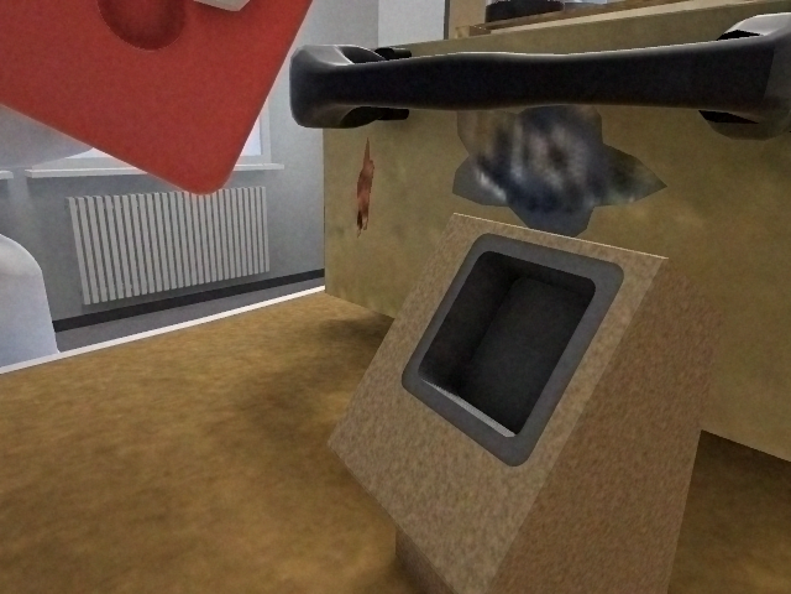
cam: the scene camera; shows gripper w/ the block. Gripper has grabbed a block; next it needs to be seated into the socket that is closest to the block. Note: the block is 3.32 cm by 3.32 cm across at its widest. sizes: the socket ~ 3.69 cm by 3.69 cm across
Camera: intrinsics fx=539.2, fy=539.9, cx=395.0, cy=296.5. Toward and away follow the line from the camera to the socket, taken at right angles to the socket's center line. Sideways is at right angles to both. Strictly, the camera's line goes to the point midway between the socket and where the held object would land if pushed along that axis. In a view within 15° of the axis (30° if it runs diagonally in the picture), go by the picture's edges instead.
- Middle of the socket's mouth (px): x=496, y=333
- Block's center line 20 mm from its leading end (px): x=100, y=5
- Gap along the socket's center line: 73.6 mm
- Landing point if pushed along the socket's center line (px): x=520, y=294
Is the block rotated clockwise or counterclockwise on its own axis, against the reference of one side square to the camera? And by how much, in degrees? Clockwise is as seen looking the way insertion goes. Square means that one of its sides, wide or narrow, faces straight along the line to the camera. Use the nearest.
Counterclockwise, 9.3°
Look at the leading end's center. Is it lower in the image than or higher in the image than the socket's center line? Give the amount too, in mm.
Higher, 10.3 mm
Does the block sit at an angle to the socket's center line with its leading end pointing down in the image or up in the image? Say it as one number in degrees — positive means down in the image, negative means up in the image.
-4.6
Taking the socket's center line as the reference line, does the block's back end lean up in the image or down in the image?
Down
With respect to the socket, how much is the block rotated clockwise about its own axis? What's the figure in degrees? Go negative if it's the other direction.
1.7
